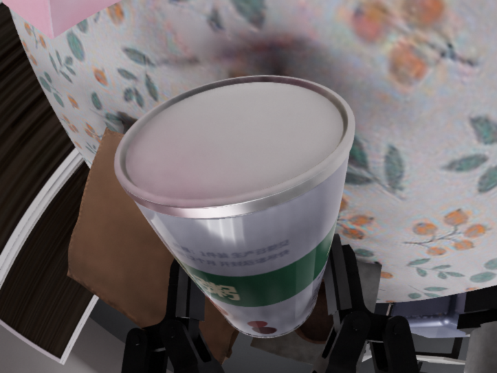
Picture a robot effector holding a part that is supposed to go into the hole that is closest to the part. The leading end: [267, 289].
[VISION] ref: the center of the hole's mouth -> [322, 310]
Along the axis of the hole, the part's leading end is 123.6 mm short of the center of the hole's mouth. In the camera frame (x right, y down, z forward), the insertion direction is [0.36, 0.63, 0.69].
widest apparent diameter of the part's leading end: 100 px
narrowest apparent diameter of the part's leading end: 90 px
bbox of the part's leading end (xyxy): [217, 247, 317, 337]
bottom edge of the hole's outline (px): [326, 340]
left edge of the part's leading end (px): [218, 290]
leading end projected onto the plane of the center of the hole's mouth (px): [299, 318]
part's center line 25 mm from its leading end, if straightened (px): [253, 277]
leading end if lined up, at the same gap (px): [306, 276]
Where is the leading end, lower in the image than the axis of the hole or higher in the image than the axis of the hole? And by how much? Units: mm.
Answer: 5.0 mm lower
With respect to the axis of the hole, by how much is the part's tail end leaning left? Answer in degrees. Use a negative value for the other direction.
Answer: -12.4
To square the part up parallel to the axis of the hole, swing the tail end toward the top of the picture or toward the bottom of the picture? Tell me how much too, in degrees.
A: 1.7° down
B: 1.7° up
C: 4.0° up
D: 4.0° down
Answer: D
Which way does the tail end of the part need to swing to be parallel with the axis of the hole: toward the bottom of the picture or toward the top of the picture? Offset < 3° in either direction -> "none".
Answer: down
